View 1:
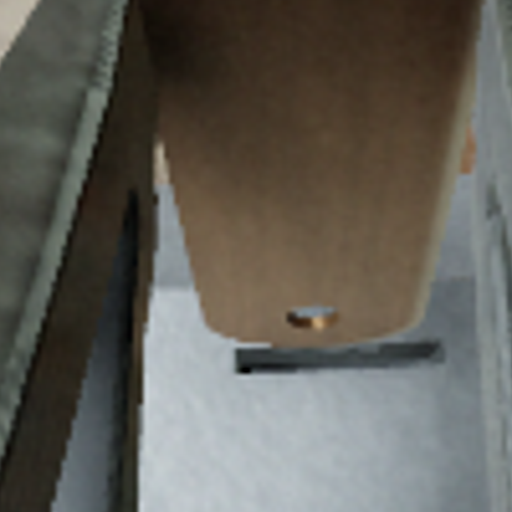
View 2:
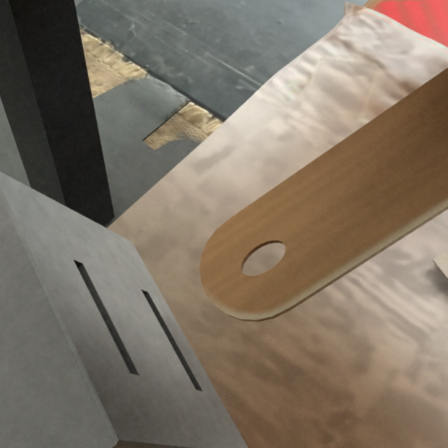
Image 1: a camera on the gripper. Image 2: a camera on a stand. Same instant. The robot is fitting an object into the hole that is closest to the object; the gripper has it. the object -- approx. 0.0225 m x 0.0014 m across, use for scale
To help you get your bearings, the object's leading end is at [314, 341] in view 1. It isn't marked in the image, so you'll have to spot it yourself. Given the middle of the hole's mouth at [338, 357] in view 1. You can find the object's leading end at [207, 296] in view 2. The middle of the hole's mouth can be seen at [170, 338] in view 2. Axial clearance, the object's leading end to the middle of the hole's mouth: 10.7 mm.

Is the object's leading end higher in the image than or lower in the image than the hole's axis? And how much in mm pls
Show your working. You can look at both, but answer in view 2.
Leading end at [207, 296], hole at [170, 338]
Gap along the axis ≈ 10.7 mm
Pushed straight in, it lands at [165, 327]
Its miss has a component of 12.0 px toward the top of the picture
Scale that way ≈ 5.05 px/mm
Offset = 12.0 / 5.05 = 2.4 mm
So: 2.4 mm higher
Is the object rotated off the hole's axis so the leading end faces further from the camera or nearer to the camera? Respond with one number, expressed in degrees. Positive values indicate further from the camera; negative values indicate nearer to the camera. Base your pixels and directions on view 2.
-6
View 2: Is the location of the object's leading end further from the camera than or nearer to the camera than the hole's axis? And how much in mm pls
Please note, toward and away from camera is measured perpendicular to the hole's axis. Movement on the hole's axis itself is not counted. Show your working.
Leading end at [207, 296], hole at [170, 338]
Gap along the axis ≈ 10.7 mm
Pushed straight in, it lands at [165, 327]
Its miss has a component of 2.7 px further from the camera
Scale that way ≈ 1.49 px/mm
Offset = 2.7 / 1.49 = 1.8 mm
So: 1.8 mm further
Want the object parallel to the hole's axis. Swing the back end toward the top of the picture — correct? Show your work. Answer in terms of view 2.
Leading end at [207, 296]
30 mm back along its center line: [340, 207]
If it were straight, that would be at [337, 202]
The difference has a component of 6.5 px toward the bottom of the picture
At about 5.46 px/mm, that's 6.5 / 5.46 = 1.2 mm
Its back end leans asin(1.2 / 30) = 2° that way, so its leading end points toward the top of the picture
So: yes
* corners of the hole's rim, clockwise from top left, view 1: [232, 348], [443, 339], [444, 364], [233, 373]
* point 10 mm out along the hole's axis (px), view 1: [341, 347]
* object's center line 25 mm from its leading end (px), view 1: [314, 280]
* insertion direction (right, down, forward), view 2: [-0.73, 0.59, 0.33]
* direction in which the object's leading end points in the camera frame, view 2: [-0.79, 0.57, 0.23]
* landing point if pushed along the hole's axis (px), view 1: [313, 353]
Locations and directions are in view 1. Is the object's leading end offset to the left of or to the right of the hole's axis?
left
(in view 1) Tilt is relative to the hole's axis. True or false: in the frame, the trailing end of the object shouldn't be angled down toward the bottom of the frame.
False
